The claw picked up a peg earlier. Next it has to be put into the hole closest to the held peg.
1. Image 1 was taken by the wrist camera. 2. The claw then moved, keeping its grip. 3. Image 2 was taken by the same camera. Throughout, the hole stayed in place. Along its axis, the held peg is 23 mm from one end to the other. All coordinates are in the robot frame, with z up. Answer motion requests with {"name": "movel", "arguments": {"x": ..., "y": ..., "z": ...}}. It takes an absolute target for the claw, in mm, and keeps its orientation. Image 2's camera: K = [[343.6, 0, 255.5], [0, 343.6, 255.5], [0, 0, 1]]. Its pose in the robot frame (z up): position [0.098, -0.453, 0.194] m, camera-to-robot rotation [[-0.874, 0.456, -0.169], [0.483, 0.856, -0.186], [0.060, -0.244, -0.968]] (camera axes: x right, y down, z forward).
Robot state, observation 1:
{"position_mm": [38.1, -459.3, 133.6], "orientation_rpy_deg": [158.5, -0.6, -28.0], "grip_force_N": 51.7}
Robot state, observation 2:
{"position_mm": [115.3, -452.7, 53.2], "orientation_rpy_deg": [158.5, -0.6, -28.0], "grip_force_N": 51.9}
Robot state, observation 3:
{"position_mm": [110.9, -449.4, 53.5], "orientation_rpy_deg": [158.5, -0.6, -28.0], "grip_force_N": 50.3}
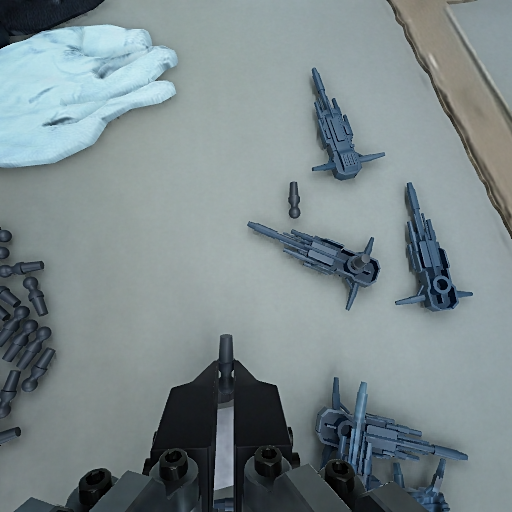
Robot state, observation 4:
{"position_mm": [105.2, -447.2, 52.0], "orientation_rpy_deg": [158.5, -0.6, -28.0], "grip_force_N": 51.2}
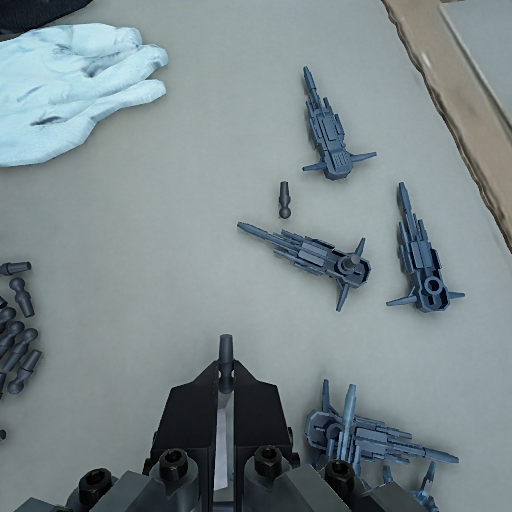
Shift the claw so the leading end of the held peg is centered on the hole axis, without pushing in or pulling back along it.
{"name": "movel", "arguments": {"x": 112.5, "y": -451.6, "z": 50.3}}

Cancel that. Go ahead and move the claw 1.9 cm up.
{"name": "movel", "arguments": {"x": 105.2, "y": -447.2, "z": 71.0}}
